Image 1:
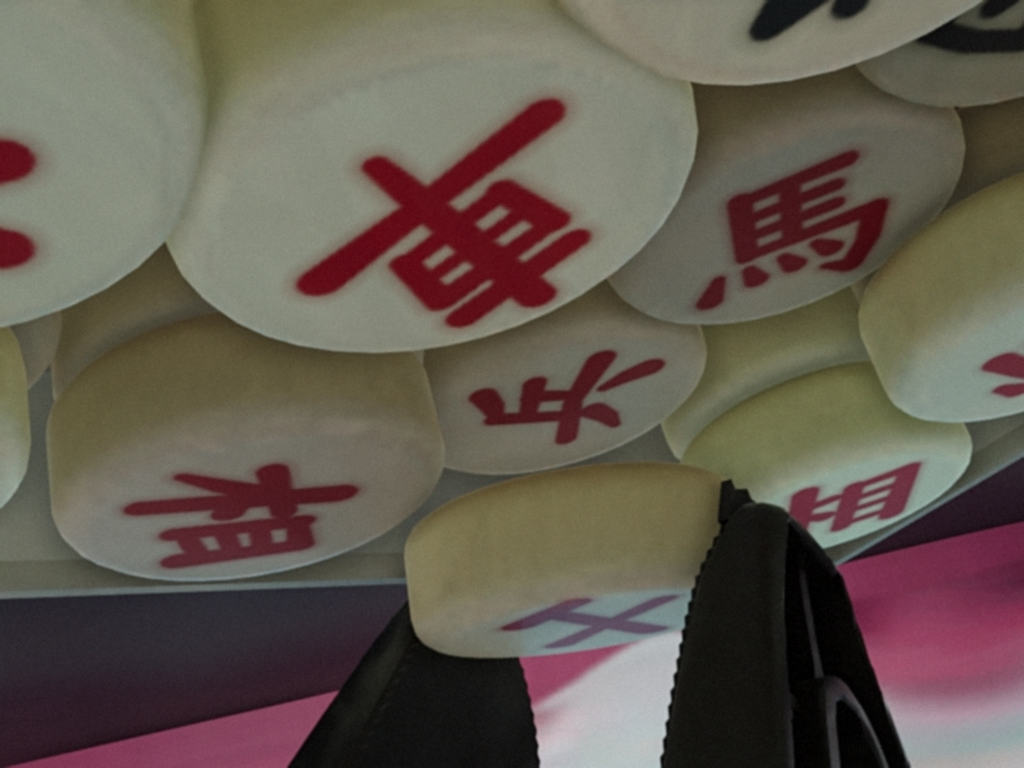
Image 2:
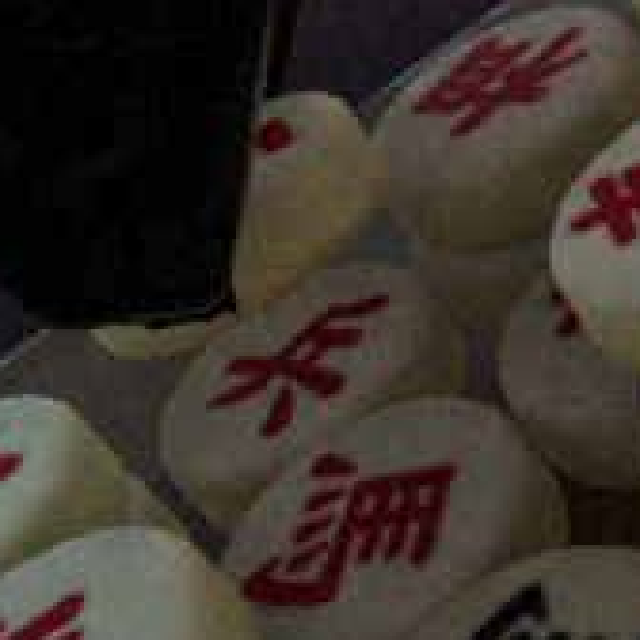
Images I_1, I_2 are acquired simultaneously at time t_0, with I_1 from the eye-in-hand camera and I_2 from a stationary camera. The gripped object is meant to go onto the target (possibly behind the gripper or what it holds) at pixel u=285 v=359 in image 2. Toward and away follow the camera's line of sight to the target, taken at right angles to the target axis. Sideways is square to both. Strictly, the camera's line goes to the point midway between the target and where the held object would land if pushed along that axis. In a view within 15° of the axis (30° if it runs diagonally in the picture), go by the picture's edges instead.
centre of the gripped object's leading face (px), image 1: [570, 510]
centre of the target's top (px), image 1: [561, 411]
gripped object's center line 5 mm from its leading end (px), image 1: [580, 572]
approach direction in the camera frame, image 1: [-0.24, -0.86, 0.45]
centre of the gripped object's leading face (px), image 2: [255, 262]
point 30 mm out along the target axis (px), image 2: [68, 91]
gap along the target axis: 0.0098 m
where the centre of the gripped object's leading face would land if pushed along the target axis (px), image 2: [319, 342]
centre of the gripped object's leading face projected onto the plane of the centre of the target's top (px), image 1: [539, 402]
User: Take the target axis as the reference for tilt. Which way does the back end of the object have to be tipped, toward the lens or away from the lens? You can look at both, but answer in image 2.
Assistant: Toward the lens
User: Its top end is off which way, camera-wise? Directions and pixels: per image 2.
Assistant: Away from the camera.
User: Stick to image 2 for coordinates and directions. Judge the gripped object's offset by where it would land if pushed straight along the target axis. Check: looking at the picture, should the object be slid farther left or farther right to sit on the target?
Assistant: Farther left
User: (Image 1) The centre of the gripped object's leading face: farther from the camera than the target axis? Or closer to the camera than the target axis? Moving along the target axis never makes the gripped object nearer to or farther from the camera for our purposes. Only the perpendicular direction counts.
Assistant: closer
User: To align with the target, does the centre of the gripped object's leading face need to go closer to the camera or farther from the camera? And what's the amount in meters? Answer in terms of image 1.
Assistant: 0.0029 m farther
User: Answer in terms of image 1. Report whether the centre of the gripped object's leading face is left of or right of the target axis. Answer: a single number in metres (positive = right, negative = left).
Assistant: -0.0015
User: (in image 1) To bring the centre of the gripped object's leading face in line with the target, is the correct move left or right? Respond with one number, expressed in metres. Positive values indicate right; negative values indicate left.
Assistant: 0.0015
